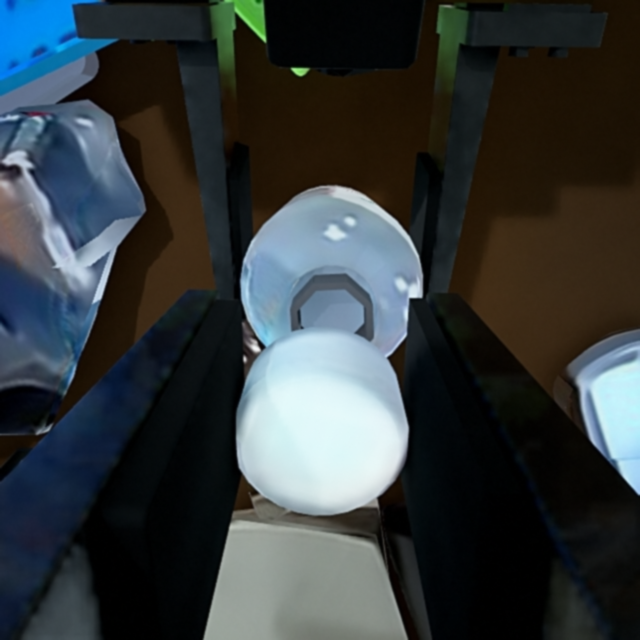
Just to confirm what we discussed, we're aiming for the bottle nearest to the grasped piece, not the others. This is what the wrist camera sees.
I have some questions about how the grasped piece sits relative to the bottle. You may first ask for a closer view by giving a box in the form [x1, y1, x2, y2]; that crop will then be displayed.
[160, 220, 480, 540]
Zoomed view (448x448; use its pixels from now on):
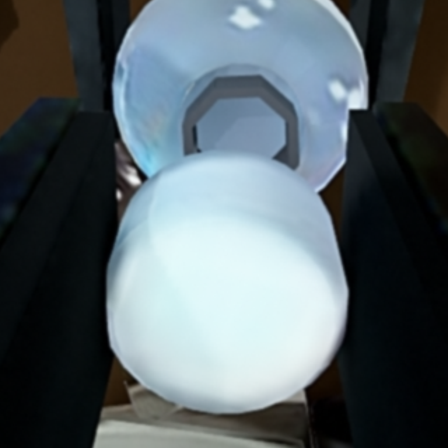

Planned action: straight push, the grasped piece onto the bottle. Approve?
No. Tilt the grasped piece's rear end 5° closer to the camera, pivoting on its leading end. Shift the grasped piece 2 mm right and 2 mm closer to the camera. Then guide it straight on.
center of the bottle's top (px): (241, 145)
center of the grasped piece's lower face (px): (226, 251)
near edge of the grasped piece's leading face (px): (225, 149)
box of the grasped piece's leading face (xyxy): [119, 149, 335, 343]
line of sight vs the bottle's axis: 16°
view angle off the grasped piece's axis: 28°
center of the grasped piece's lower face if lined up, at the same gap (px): (244, 232)
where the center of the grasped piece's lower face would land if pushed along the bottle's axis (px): (228, 159)
